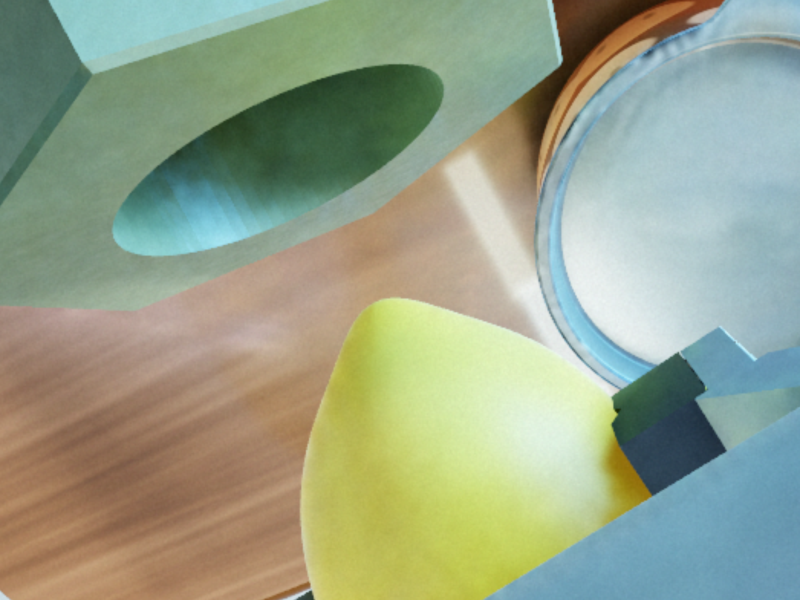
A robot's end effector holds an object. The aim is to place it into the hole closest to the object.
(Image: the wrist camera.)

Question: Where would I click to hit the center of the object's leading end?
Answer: [374, 303]

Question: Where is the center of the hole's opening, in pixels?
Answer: [285, 169]

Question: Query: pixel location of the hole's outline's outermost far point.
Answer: [308, 211]

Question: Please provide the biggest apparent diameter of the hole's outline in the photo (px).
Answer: 363 px

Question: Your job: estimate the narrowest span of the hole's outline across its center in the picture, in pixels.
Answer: 119 px

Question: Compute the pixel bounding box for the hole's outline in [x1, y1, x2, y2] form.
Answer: [113, 64, 444, 255]

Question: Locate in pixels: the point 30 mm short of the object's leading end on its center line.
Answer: [495, 548]

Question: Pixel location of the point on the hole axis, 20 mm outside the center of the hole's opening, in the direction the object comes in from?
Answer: [373, 339]

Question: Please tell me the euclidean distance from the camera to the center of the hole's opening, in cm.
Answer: 10.5 cm

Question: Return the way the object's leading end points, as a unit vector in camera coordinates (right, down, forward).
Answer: [-0.44, -0.89, -0.08]

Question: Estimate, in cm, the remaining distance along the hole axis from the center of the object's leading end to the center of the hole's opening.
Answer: 1.7 cm

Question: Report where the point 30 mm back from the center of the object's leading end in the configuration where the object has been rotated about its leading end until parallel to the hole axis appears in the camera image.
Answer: [499, 545]

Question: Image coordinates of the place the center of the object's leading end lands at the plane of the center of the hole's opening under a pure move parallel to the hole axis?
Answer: [302, 161]

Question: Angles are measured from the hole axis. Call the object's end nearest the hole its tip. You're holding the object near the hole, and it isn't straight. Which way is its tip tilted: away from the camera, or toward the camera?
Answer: away

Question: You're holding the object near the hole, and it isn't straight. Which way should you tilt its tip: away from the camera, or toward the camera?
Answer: toward

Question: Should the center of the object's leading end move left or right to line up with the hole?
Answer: left

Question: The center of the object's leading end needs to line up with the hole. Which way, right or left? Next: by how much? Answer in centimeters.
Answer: left, 0.2 cm

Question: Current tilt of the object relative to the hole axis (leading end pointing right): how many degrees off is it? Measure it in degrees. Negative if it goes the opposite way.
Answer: 1

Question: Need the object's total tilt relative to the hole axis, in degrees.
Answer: 2°
